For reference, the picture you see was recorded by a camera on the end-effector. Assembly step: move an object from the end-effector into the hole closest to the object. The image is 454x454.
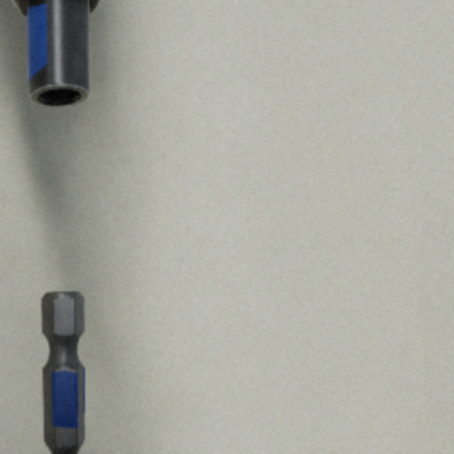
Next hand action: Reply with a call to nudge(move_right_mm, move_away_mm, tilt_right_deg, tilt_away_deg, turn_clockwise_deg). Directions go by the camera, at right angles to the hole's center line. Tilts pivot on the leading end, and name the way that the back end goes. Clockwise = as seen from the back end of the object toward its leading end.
nudge(-0.3, 6.1, 0, -4, 0)

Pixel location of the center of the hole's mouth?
(59, 97)

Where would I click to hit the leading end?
(62, 291)

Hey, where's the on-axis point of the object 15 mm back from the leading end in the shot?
(63, 381)

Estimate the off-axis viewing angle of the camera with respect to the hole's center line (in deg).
70.4

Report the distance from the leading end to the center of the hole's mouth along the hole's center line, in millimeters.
32.5

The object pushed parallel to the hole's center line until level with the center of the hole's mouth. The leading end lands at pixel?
(60, 82)

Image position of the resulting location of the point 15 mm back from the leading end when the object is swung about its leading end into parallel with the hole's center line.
(63, 381)

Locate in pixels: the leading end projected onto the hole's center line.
(60, 293)

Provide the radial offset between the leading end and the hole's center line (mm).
6.1
